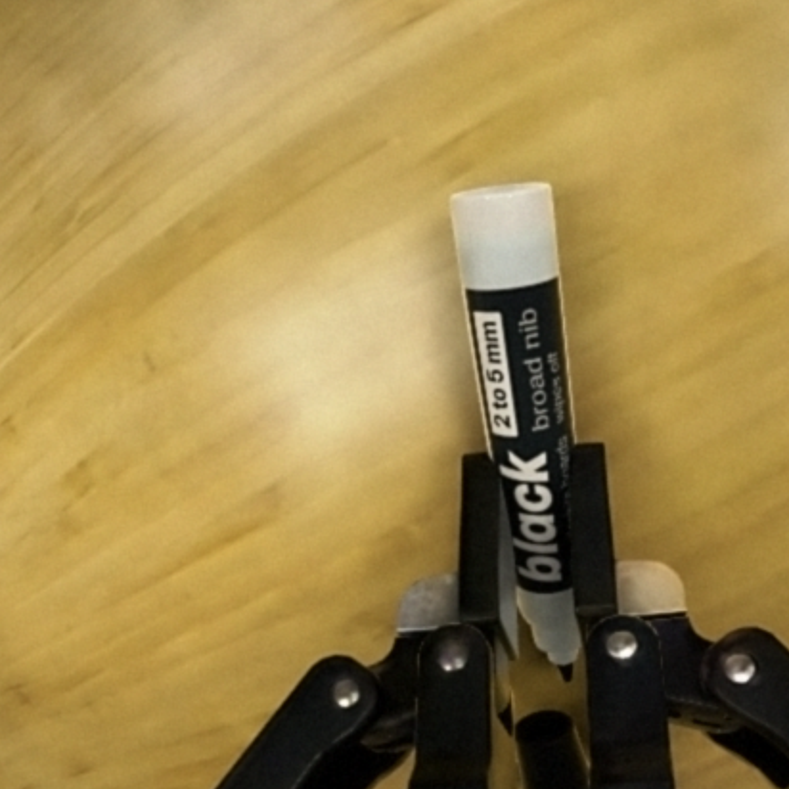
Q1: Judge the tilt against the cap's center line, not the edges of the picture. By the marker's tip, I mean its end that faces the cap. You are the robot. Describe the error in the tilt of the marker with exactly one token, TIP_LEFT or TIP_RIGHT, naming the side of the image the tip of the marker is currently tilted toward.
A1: TIP_LEFT
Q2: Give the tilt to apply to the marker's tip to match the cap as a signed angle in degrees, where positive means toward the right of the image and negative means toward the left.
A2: +2°
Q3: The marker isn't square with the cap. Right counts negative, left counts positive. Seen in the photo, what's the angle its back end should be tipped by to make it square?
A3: 2°
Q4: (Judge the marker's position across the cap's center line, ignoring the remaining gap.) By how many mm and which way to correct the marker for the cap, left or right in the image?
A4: 8.4 mm left
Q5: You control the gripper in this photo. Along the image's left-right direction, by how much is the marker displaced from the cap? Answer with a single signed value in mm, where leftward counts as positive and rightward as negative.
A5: -8.4 mm
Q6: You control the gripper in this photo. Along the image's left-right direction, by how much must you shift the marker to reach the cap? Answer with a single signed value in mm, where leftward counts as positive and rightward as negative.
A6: +8.4 mm
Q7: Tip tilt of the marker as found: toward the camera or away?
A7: As found, the tip is tilted 11° away from the camera.
